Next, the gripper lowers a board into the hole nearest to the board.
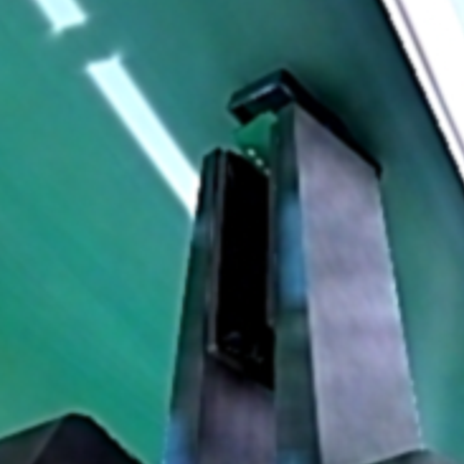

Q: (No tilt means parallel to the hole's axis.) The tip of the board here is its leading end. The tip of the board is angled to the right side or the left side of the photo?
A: It is angled to the right side.

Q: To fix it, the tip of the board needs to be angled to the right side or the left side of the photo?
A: It needs to be angled to the left side.

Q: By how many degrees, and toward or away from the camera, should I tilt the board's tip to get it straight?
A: 16 degrees, toward the camera.

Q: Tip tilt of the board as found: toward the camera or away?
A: As found, the tip is tilted 16° away from the camera.

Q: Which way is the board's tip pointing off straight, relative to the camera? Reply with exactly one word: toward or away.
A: away
